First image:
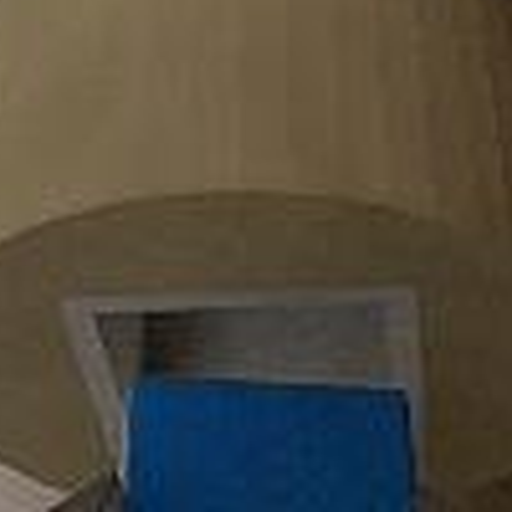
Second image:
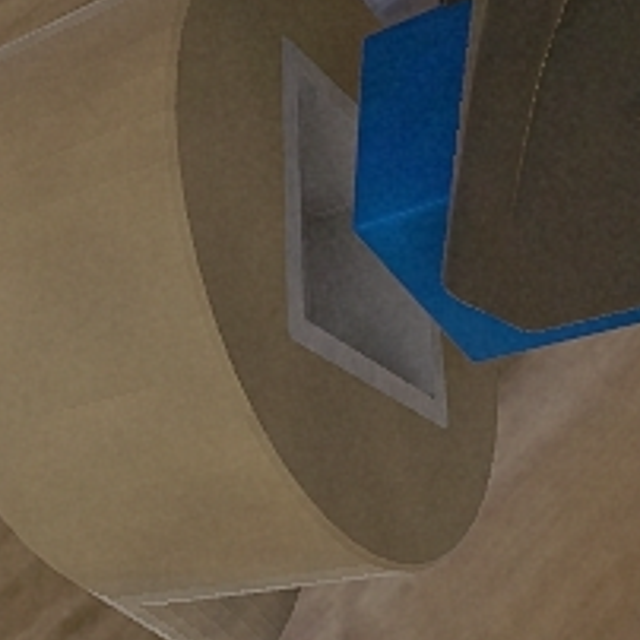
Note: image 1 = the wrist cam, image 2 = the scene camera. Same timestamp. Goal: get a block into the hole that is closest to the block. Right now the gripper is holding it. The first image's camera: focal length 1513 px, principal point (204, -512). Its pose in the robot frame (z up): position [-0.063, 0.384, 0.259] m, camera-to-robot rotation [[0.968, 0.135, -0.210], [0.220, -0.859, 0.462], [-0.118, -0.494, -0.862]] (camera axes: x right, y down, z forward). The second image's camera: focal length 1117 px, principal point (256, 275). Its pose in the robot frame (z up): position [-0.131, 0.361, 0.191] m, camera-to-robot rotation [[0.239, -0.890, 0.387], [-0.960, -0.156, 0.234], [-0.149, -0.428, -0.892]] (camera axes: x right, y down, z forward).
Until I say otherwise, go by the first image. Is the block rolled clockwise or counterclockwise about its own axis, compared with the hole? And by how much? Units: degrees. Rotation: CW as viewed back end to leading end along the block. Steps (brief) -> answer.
Across its leading end, its midline runs from (122, 436) to (387, 450)
Matched to the hole, that would run from (124, 449) to (389, 437)
So it's rolled about 12° clockwise
Final answer: Clockwise, 12°
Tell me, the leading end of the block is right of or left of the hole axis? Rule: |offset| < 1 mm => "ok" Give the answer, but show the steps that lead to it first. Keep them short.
Leading end at (255, 443), hole at (252, 378)
Gap along the axis ≈ 7.4 mm
Pushed straight in, it lands at (255, 361)
Its miss has a component of 3.1 px right
Scale that way ≈ 10.08 px/mm
Offset = 3.1 / 10.08 = 0.3 mm
Final answer: ok
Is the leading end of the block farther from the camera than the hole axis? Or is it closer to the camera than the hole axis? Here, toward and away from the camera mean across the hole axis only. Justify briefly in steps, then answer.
The first image: leading end at (255, 443), hole at (252, 378)
The second image: leading end at (416, 202), hole at (368, 240)
Let g be the gap along the axis, d the offset away from the first image's camera, and s the offset to the right in the first image
s ≈ 0.3 mm
In the first image it looks 5.2 mm out along the axis: 0.91 g + 0.42 d = 5.2
In the second image it looks -2.3 mm across the axis (down is positive): 0.59 d - 0.81 s = -2.3
Solving: g = 7.3 mm, d = -3.5 mm
Final answer: Closer
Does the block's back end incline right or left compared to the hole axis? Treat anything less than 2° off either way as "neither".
neither
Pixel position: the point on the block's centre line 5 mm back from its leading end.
(256, 502)
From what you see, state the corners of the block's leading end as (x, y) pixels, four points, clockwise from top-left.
(130, 370), (408, 385), (368, 508), (116, 495)
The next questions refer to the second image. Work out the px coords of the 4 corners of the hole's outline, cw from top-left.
(296, 68), (418, 181), (436, 400), (303, 318)
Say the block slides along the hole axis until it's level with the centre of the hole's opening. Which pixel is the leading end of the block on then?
(352, 222)
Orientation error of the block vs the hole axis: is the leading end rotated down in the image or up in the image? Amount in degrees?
Down, 1°
